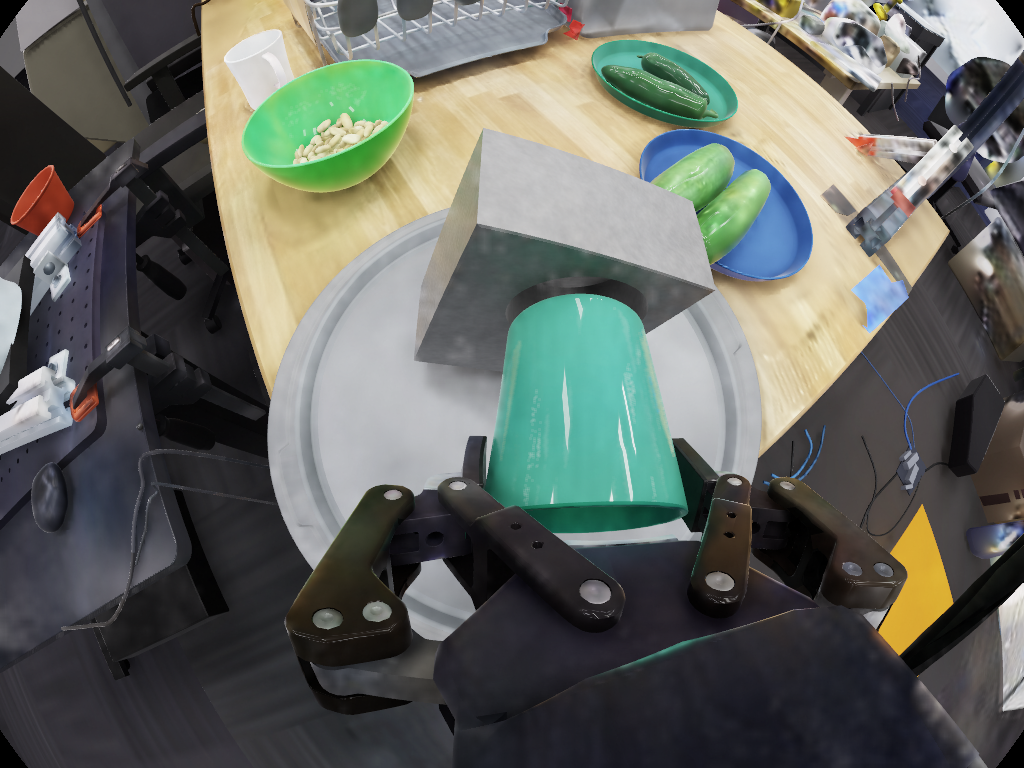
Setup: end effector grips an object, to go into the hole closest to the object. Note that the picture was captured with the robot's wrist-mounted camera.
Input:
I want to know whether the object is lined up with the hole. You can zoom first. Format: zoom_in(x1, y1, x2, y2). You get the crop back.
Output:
zoom_in(240, 120, 680, 560)
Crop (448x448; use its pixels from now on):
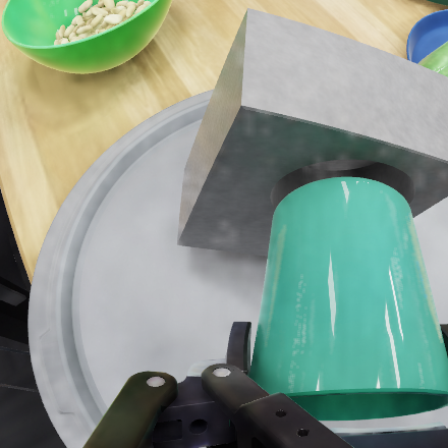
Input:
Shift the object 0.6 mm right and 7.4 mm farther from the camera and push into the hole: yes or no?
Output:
No. Swing the object's tail end 8° farther from the camera, pivoting on its leading end. Then make that move, and push it straight in.
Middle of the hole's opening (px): [343, 197]
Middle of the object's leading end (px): [343, 213]
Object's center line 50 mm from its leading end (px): [347, 326]
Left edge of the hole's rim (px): [271, 202]
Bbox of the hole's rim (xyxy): [270, 159, 415, 226]
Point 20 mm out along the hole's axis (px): [345, 239]
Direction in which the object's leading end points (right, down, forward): [0.03, -0.91, 0.42]
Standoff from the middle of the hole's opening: 11.0 mm
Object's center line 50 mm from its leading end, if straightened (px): [348, 330]
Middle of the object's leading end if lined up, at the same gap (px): [344, 220]
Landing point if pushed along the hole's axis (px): [341, 190]
